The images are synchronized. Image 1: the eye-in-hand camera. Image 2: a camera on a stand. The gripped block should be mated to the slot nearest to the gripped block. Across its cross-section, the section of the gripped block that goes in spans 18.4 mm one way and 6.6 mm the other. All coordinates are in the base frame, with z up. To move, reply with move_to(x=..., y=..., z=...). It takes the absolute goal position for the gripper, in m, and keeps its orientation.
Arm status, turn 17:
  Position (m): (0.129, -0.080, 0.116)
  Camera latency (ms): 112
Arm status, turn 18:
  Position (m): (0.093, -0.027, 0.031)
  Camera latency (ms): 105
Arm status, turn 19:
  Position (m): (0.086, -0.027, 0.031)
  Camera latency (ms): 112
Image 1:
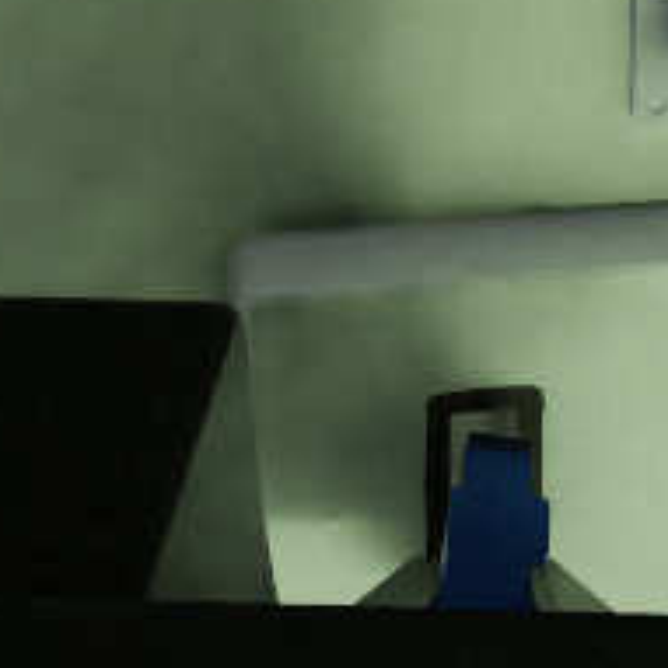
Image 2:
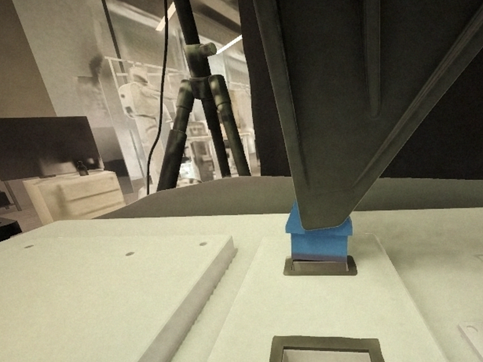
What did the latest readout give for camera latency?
112 ms

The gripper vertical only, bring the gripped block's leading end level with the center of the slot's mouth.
move_to(x=0.086, y=-0.027, z=0.028)

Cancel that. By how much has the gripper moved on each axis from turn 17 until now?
(-0.043, 0.053, -0.085)
